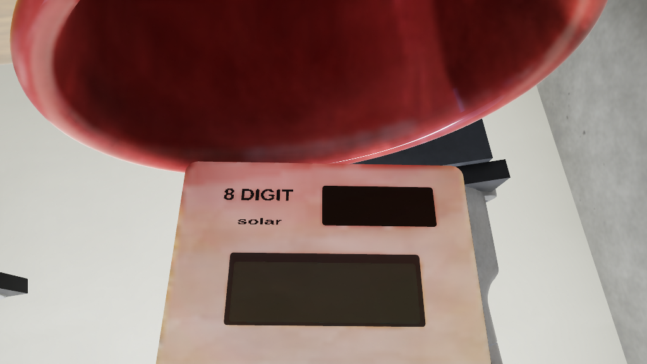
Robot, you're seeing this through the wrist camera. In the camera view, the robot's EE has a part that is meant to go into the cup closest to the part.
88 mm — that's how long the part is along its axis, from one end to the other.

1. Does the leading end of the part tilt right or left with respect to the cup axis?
Right
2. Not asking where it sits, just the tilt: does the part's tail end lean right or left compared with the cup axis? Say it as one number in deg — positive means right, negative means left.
-10
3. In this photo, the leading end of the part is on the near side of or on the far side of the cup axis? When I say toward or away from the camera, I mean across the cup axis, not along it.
Far side
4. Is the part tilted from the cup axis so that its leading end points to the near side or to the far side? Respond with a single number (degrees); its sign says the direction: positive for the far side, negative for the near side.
+15
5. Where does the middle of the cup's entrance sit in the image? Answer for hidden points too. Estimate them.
[324, 89]
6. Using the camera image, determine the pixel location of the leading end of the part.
[327, 168]
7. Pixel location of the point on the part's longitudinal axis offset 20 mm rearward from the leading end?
[325, 259]
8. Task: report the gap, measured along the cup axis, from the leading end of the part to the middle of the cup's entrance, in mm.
6.7
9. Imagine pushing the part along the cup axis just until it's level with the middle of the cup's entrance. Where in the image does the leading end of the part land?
[322, 137]
